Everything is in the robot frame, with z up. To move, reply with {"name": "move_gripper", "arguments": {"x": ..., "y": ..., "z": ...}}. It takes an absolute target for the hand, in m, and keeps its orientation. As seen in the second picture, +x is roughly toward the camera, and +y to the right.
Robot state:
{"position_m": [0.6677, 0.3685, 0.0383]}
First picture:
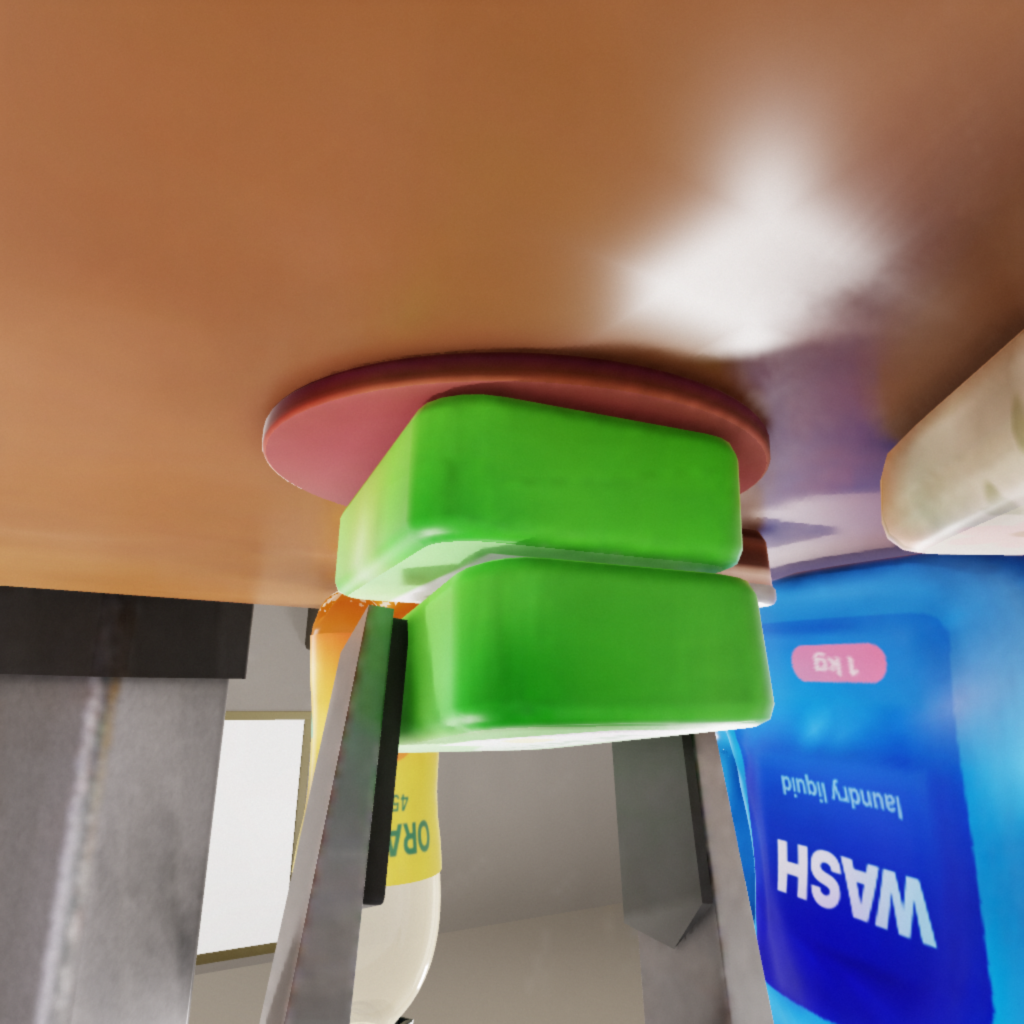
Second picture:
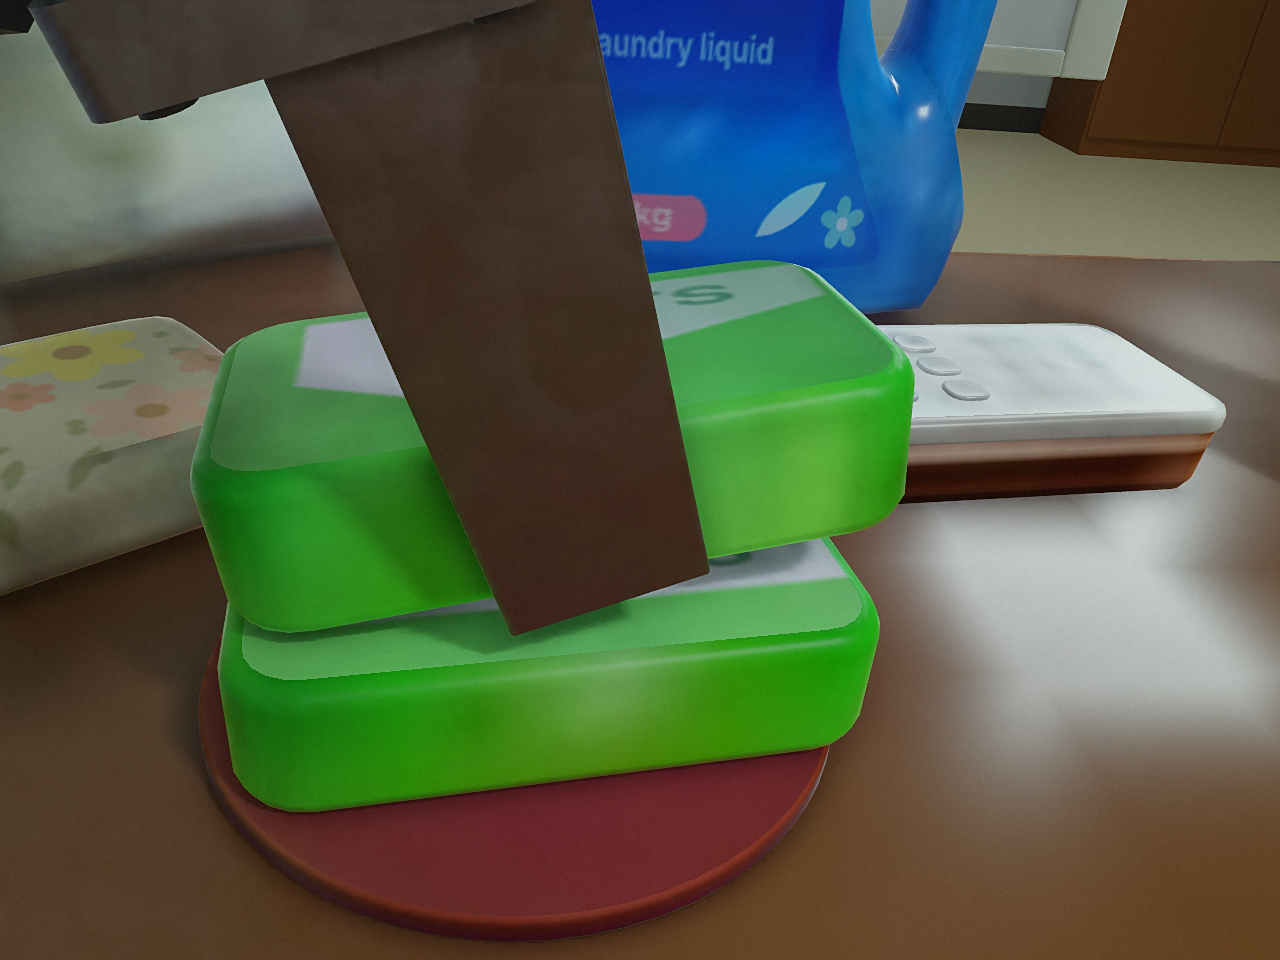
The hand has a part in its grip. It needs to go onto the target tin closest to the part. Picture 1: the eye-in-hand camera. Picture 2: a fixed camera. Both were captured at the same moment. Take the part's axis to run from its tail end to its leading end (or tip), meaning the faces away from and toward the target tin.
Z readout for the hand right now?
0.0383 m
